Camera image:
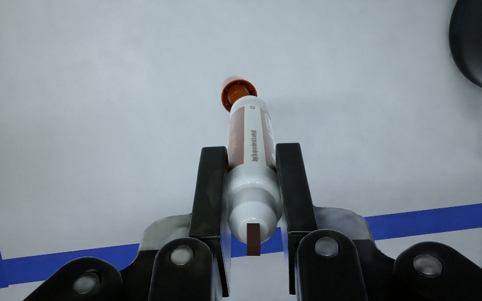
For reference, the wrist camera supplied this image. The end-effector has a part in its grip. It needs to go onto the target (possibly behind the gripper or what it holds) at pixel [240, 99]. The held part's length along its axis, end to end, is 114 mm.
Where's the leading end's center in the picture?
(249, 114)
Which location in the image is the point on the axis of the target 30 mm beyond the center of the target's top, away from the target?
(248, 114)
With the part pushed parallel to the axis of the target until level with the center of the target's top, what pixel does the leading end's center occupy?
(244, 104)
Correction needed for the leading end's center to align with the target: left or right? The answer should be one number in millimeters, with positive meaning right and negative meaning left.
-1.7
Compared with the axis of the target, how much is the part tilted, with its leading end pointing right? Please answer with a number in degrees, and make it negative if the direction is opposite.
7
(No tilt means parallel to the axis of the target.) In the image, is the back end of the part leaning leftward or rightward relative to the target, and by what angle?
Leftward, 7°
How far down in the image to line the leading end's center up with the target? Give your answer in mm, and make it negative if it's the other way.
-2.3
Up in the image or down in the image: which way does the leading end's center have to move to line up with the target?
Up
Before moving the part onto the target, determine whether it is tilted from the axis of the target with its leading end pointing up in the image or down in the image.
Up
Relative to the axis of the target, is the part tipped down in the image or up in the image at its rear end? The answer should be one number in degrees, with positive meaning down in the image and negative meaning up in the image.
2
